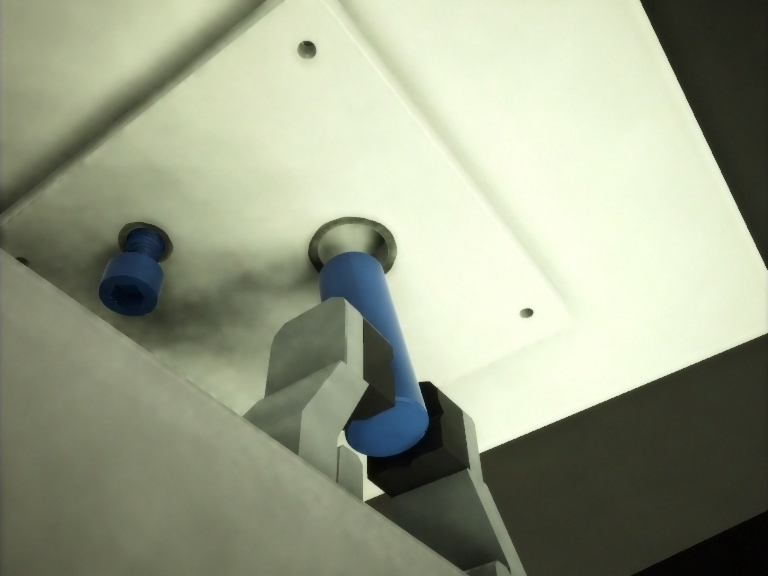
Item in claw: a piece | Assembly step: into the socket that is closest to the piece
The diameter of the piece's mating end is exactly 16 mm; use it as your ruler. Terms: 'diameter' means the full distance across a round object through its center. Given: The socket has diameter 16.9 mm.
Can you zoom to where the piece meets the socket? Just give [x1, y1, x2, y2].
[160, 200, 520, 560]
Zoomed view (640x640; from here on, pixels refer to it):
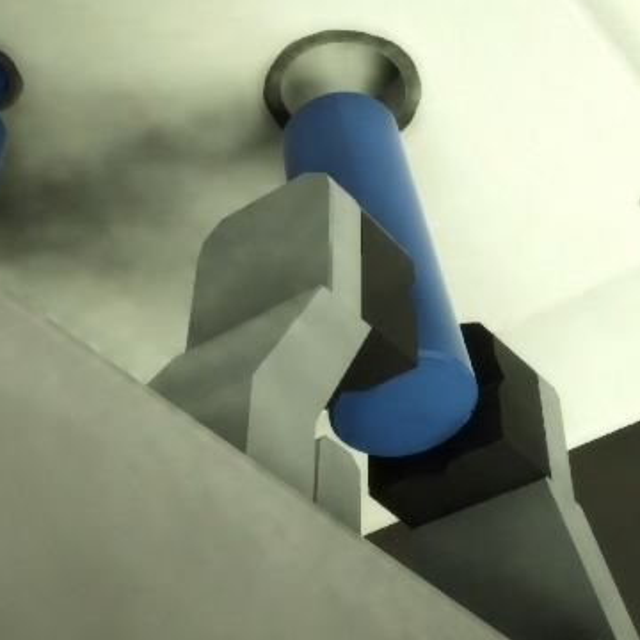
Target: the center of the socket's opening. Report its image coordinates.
[343, 92]
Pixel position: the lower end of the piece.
[339, 139]
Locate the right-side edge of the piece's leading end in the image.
[397, 134]
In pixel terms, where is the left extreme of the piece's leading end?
[280, 144]
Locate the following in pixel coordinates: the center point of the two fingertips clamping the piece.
[389, 296]
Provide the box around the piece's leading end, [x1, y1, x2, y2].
[280, 89, 397, 186]
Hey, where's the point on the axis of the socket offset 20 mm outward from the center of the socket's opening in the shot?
[342, 194]
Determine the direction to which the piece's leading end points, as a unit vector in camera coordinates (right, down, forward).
[-0.18, -0.58, 0.79]
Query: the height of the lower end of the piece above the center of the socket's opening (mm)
5.7 mm
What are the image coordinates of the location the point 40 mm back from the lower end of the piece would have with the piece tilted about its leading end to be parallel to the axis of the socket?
[336, 377]
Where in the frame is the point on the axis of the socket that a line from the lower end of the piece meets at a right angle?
[342, 119]
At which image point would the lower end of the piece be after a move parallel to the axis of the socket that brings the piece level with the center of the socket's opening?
[339, 111]
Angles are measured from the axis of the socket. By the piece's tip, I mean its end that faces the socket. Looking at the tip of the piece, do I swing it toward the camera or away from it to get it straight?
Toward
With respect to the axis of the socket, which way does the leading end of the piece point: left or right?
left
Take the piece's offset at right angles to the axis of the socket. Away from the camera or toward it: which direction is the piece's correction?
Toward the camera.
